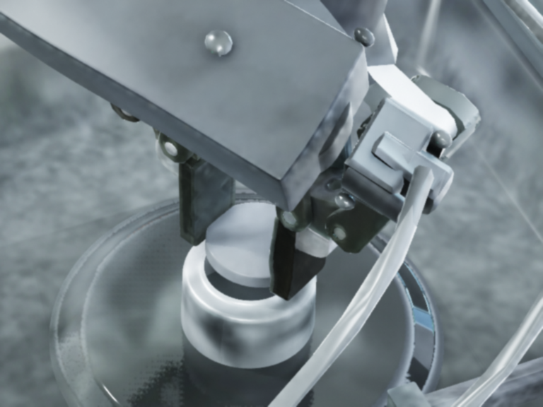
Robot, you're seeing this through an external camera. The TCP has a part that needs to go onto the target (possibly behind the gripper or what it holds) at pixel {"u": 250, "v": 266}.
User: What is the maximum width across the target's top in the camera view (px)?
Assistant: 98
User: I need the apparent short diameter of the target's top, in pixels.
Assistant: 72
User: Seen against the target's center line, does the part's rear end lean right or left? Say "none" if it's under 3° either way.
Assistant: none
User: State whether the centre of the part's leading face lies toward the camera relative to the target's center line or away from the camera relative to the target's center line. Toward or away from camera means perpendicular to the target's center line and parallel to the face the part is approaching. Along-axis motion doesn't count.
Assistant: Away
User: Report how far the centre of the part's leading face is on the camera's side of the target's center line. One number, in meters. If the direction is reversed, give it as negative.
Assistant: -0.0024
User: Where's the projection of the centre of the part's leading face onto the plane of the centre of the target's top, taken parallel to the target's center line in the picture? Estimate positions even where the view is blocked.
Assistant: [256, 261]
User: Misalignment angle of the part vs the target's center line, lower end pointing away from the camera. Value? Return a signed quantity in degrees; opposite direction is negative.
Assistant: -1
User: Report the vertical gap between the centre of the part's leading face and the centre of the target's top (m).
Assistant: 0.0053
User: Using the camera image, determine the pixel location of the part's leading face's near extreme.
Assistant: [254, 288]
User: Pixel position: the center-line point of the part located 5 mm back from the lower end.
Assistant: [257, 239]
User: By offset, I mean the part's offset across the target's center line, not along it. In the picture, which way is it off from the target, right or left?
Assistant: right
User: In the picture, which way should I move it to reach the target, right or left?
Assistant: left
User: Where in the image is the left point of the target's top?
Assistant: [201, 263]
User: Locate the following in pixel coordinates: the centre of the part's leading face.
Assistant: [256, 250]
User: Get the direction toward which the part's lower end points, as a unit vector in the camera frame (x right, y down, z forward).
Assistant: [-0.07, 0.71, 0.70]
